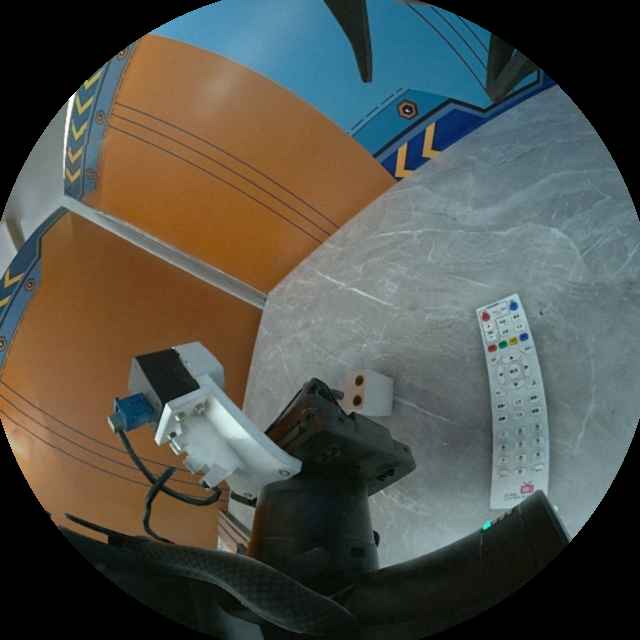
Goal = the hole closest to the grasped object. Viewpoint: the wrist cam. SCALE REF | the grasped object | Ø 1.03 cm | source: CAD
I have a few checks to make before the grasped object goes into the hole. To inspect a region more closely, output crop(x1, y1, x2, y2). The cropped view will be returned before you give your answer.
crop(300, 350, 400, 450)
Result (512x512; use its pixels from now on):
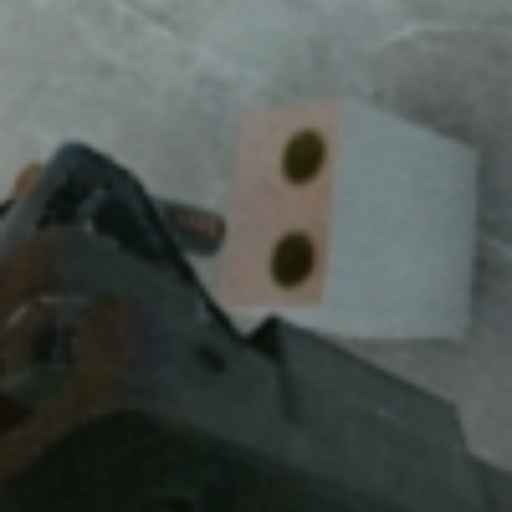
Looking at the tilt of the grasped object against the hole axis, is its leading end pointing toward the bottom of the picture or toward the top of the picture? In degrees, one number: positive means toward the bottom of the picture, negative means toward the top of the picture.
-2
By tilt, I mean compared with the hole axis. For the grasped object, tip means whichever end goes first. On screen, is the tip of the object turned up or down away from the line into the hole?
up
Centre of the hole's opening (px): (292, 259)
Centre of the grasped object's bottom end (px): (208, 234)
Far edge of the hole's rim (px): (273, 254)
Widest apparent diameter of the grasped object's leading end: 54 px
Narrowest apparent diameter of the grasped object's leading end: 39 px
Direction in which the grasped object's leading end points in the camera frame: [0.73, 0.37, 0.57]
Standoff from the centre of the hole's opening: 23.8 mm
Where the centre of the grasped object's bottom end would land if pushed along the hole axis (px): (292, 258)
